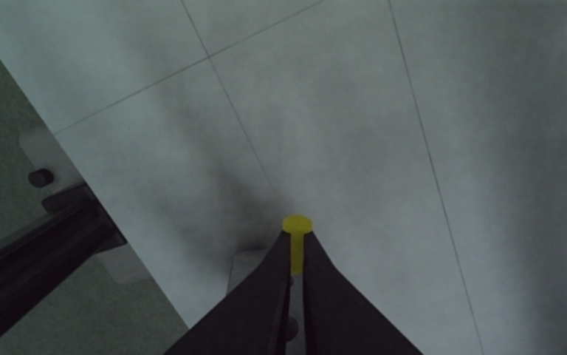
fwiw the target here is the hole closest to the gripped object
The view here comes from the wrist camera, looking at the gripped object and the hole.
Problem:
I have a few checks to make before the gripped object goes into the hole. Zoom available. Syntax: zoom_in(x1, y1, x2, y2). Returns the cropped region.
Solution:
zoom_in(200, 135, 420, 355)
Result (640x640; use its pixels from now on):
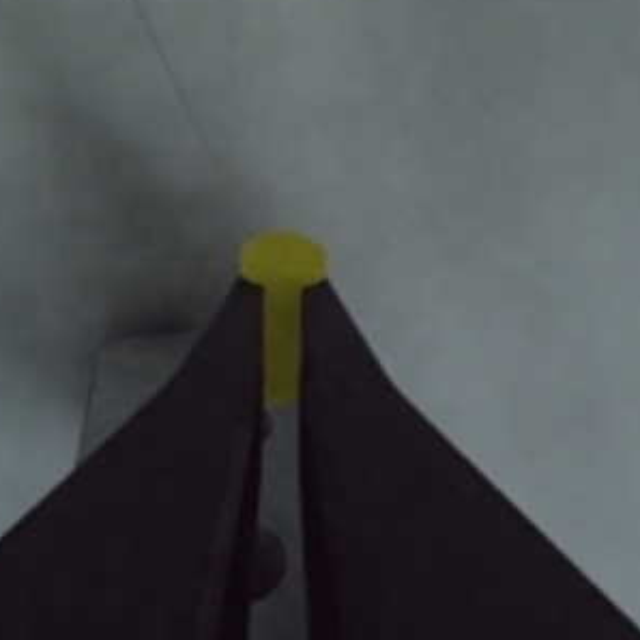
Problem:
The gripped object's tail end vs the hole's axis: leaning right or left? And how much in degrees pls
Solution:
6 degrees right
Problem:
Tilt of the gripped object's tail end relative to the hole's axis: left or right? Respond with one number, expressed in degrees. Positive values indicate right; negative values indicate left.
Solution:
+6
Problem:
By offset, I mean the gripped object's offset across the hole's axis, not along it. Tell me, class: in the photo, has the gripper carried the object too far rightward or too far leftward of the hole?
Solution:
It has carried it too far rightward.
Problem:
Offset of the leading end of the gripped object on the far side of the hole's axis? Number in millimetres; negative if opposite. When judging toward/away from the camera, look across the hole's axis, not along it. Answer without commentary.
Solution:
+1.0
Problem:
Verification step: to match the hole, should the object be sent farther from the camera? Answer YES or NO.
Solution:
NO
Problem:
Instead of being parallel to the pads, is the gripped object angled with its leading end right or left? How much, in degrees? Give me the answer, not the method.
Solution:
2 degrees left
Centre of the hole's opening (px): [240, 561]
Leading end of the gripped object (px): [274, 397]
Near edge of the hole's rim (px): [242, 603]
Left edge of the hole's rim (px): [192, 566]
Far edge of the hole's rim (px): [238, 522]
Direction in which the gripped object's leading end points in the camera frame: [-0.04, 0.92, 0.39]
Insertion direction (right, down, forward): [0.08, 0.93, 0.35]
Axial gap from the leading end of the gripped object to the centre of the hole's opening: 29.2 mm
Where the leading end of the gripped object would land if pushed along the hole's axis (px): [286, 551]
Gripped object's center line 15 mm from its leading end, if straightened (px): [267, 307]
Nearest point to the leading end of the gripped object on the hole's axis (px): [224, 406]
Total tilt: 7 degrees
